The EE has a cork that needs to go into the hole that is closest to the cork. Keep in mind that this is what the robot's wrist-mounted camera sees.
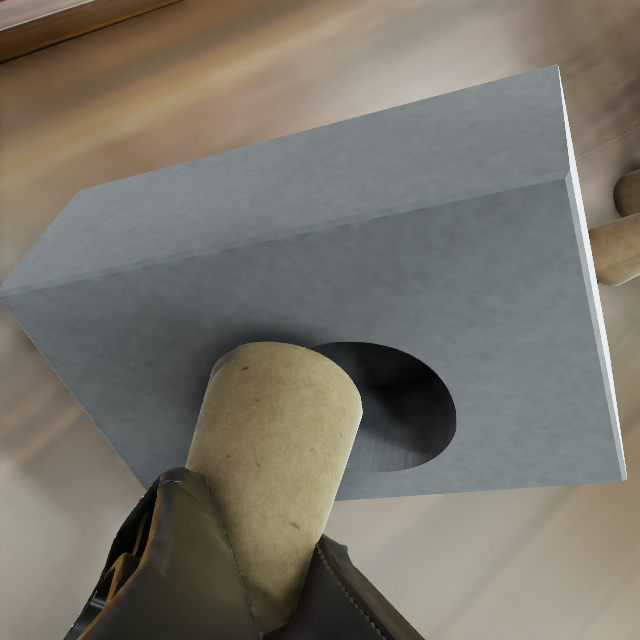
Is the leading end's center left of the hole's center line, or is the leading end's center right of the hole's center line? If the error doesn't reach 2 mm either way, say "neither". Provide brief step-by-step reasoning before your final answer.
Leading end at x=286, y=394, hole at x=362, y=411
Gap along the axis ≈ 1.7 mm
Pushed straight in, it lands at x=289, y=385
Its miss has a component of 77.4 px left
Scale that way ≈ 7.17 px/mm
Offset = 77.4 / 7.17 = 10.8 mm
Final answer: left
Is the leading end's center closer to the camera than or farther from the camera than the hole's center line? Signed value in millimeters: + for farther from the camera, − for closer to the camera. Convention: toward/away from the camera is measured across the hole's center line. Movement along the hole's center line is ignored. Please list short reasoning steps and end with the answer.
Leading end at x=286, y=394, hole at x=362, y=411
Gap along the axis ≈ 1.7 mm
Pushed straight in, it lands at x=289, y=385
Its miss has a component of 6.7 px closer to the camera
Scale that way ≈ 4.86 px/mm
Offset = 6.7 / 4.86 = 1.4 mm
Final answer: -1.4
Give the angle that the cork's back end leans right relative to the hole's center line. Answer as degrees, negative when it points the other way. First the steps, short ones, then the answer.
Leading end at x=286, y=394
20 mm back along its center line: x=248, y=521
If it were straight, that would be at x=249, y=515
The difference has a component of 0.5 px left
At about 8.42 px/mm, that's 0.5 / 8.42 = 0.1 mm
Its back end leans asin(0.1 / 20) = 0° that way
Final answer: 0
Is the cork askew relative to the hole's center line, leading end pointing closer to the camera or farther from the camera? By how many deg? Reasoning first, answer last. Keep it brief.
If it were straight, the cork would be seen about 48° from end-on
It's seen about 52° from end-on
Its back end leans 52 - 48 = 4° farther from the camera, so its leading end points closer to the camera
Final answer: closer, 4°
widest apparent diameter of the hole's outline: 189 px
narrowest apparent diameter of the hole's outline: 127 px
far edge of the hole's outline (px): x=345, y=467
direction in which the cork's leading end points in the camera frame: [0.20, -0.69, 0.69]
